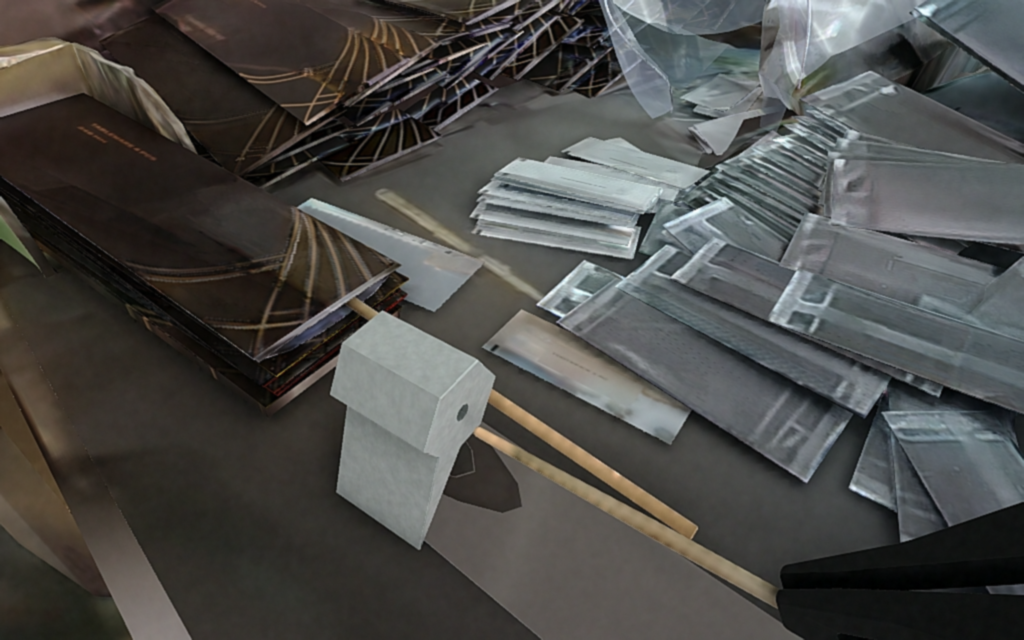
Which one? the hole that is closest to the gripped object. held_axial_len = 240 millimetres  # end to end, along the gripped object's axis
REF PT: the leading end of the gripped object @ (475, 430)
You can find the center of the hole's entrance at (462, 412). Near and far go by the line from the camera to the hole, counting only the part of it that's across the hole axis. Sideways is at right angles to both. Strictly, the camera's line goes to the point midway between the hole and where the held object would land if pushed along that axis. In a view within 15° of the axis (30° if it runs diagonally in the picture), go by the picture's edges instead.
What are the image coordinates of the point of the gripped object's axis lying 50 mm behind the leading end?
(619, 510)

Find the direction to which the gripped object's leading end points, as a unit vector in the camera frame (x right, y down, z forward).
[-0.87, -0.45, 0.18]

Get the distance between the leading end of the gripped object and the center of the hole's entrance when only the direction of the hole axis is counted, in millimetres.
7 mm

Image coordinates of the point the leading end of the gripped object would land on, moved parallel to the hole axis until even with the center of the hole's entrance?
(457, 420)

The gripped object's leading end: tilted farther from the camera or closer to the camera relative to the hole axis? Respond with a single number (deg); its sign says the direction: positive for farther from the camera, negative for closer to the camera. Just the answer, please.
-13

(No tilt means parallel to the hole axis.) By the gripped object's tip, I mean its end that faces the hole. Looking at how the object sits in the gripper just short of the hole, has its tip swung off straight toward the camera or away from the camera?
Its tip has swung 13° toward the camera.
